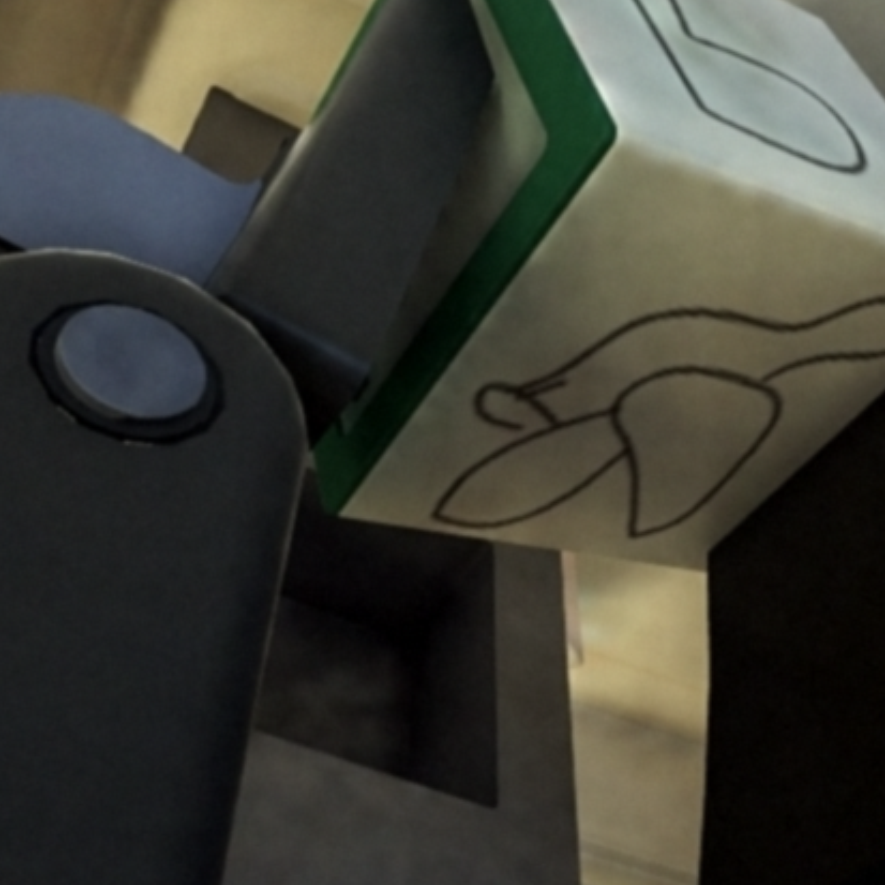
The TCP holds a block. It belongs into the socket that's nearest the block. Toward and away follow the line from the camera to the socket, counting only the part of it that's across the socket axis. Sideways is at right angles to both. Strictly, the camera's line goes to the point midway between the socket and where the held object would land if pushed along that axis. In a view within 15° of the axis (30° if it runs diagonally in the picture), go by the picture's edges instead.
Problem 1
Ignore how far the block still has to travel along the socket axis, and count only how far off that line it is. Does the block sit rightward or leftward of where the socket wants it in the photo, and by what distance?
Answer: Rightward, 1 mm

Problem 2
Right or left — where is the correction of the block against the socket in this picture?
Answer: Left

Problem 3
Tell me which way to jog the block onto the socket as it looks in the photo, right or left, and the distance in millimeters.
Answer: Left, 1 millimeter

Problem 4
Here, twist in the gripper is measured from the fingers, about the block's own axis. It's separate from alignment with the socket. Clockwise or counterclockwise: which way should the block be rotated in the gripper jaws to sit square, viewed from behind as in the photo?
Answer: Clockwise

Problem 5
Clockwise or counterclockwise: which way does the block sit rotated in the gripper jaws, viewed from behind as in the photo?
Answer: Counterclockwise

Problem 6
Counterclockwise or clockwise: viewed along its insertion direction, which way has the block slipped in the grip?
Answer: It has slipped counterclockwise in the grip.

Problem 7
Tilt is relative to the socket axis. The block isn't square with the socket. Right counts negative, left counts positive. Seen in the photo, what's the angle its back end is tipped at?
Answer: -2°

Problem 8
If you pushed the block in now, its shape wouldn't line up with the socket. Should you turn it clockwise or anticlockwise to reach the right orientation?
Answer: Turn it clockwise.

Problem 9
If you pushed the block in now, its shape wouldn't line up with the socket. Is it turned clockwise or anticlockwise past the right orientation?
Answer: It's turned anticlockwise past it.

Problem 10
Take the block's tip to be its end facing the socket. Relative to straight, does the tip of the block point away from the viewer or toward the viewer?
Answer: away
